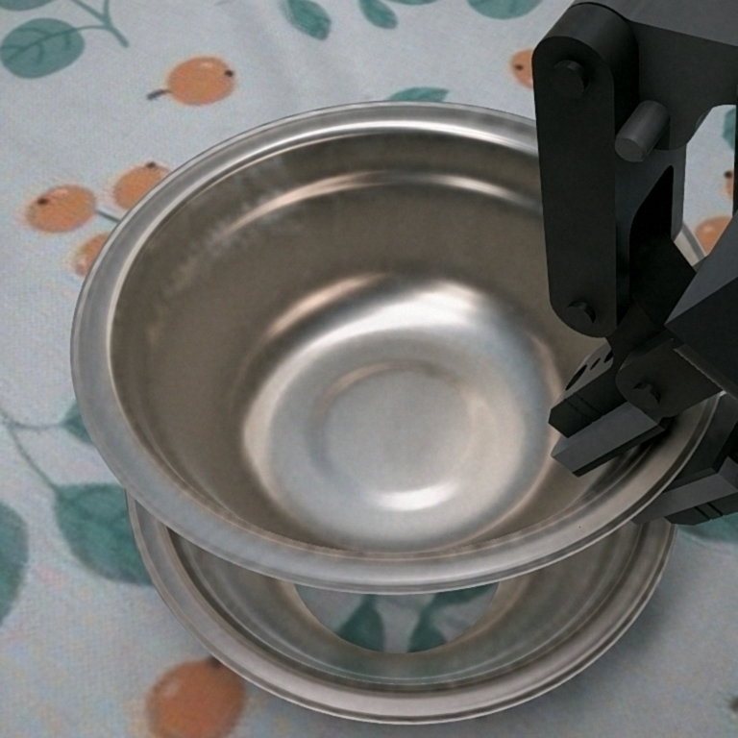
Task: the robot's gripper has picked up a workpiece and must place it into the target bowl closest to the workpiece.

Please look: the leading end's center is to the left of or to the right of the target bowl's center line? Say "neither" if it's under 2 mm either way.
neither
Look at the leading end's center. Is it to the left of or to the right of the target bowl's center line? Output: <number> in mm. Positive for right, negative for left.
-0.9
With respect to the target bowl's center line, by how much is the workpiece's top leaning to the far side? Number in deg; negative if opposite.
5
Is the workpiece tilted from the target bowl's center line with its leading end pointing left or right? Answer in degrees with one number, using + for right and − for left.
3
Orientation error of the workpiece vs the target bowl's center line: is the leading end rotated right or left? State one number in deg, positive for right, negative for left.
3
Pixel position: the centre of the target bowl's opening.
[403, 448]
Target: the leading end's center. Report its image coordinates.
[400, 431]
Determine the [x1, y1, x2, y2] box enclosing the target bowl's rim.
[157, 256, 650, 691]
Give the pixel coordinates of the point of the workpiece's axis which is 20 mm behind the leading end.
[398, 378]
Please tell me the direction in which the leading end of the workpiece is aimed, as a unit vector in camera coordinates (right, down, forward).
[0.04, 0.63, 0.78]
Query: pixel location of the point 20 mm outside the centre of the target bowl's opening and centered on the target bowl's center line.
[405, 404]
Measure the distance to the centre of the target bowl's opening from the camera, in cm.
28.4 cm
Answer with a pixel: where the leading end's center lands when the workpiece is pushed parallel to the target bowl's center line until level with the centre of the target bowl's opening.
[399, 449]
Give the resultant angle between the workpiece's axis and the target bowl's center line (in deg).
6
